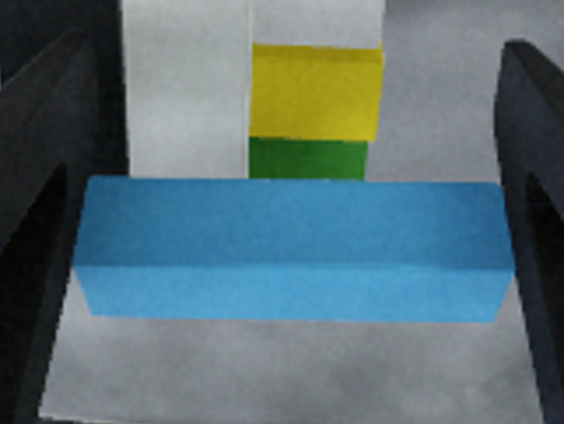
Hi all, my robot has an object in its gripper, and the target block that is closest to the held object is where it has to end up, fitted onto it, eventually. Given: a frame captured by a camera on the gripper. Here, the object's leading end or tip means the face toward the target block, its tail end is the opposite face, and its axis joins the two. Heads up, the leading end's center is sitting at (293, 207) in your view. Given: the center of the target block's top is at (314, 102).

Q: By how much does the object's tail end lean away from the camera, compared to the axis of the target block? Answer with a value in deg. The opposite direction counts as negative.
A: 13
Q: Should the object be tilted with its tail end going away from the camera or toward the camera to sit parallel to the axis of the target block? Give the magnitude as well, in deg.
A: Toward, 13 degrees
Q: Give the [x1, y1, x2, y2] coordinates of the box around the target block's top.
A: [247, 56, 385, 144]
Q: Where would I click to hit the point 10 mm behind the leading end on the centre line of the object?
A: (292, 294)
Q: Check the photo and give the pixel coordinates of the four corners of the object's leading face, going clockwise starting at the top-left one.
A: (87, 174), (500, 180), (480, 238), (104, 232)
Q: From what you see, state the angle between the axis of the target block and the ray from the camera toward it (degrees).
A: 47 degrees
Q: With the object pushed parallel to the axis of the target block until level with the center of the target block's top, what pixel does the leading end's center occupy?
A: (295, 100)
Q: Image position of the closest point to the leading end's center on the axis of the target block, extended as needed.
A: (315, 209)
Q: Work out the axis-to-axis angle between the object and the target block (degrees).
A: 13 degrees
